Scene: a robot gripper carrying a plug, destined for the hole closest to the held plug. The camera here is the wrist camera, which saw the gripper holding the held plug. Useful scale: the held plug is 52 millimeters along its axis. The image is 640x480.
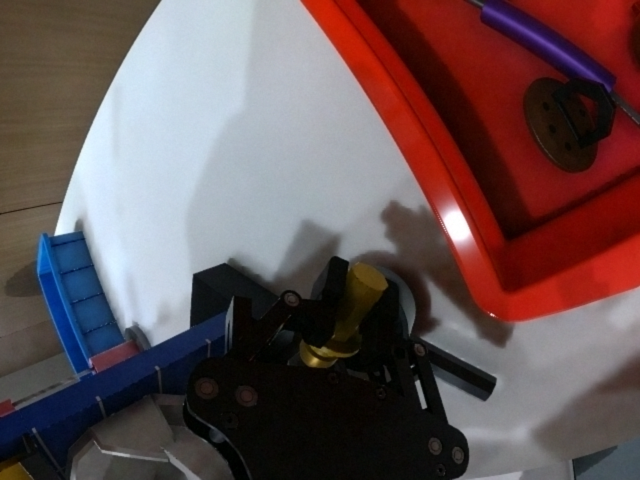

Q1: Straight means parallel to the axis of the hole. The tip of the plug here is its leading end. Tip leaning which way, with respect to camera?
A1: Away from the camera.
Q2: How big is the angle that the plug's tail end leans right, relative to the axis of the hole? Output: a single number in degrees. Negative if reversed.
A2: 12
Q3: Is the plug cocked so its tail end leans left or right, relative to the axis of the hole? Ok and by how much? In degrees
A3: Right, 12°
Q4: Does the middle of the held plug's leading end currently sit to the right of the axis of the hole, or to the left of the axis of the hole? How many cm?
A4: Left, 0.45 cm
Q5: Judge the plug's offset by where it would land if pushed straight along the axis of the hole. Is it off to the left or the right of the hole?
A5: left
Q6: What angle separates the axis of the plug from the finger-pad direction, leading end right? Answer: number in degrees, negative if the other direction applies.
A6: 0
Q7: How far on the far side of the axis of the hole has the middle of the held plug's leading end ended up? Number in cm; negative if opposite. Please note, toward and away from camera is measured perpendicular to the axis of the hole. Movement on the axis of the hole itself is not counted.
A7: -0.11
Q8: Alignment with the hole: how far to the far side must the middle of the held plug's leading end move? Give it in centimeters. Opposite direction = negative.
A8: 0.11
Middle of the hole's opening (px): (319, 369)
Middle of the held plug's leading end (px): (314, 356)
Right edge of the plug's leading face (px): (329, 364)
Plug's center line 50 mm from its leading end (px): (368, 279)
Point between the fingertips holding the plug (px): (355, 286)
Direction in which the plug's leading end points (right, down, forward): [-0.42, 0.78, 0.46]
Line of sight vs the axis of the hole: 47°
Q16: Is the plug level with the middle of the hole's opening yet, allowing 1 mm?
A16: No
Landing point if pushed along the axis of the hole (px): (310, 367)
